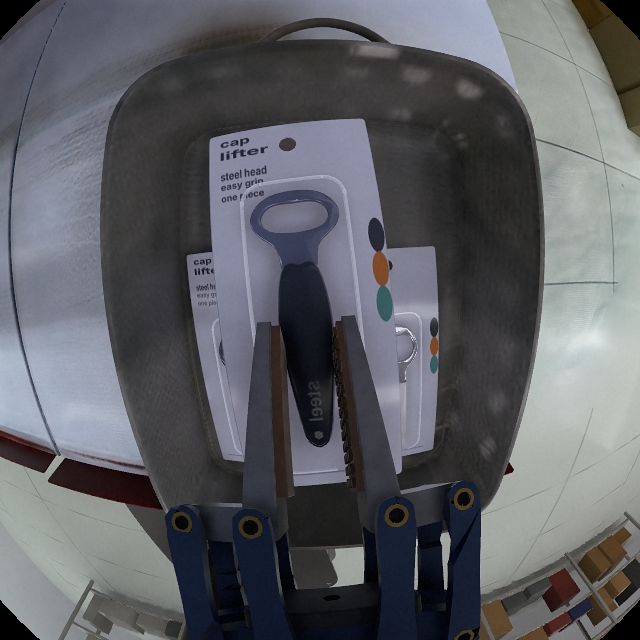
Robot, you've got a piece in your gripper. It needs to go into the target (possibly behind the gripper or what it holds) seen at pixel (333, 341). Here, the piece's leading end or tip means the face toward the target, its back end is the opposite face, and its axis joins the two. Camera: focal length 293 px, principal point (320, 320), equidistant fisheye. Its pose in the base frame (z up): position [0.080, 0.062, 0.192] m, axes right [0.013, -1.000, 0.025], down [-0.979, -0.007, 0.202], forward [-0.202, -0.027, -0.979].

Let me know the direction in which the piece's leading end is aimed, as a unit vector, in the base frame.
[-0.14, -0.02, -0.99]
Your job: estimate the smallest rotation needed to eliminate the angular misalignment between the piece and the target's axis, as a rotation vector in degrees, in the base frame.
[1, -8, 0]
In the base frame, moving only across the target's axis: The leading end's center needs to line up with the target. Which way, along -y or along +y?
-y
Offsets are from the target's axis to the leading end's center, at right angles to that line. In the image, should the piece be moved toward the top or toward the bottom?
Bottom
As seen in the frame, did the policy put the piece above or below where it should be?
Above
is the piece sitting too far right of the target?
no
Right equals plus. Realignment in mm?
13 mm
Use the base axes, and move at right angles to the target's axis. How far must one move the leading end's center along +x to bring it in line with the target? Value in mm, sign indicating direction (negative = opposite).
-19
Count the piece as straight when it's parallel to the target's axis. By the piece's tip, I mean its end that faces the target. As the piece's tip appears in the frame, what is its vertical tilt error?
Tip tilted down
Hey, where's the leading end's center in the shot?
(304, 304)
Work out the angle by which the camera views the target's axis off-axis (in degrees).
16
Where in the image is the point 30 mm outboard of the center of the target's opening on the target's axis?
(339, 365)
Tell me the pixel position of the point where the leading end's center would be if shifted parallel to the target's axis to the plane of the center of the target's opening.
(305, 299)
